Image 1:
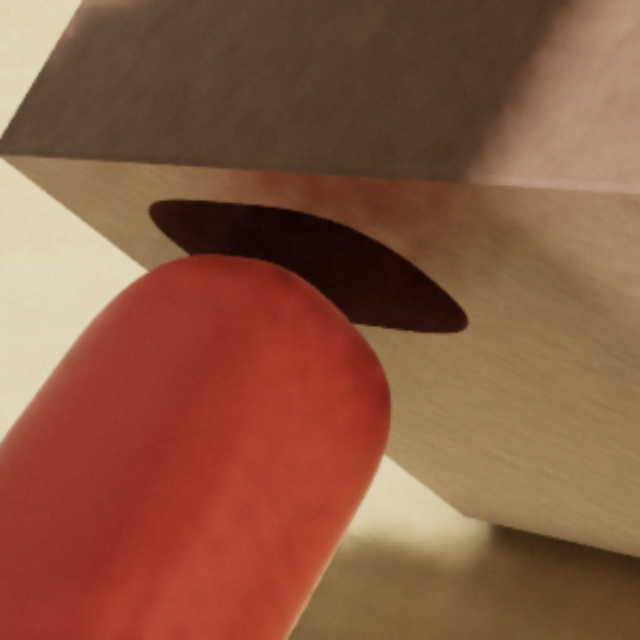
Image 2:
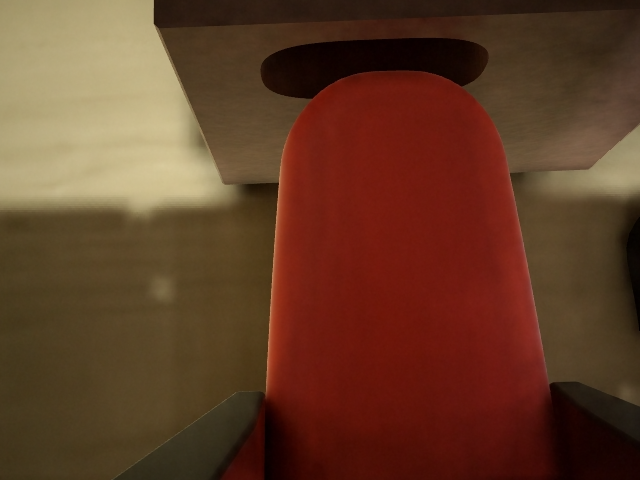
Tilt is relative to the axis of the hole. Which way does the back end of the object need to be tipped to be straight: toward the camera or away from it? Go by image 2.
The back end needs to be tipped away from the camera.

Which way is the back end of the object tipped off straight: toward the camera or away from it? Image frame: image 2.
The back end is tipped toward the camera.

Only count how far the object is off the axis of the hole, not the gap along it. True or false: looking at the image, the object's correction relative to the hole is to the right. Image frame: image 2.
False
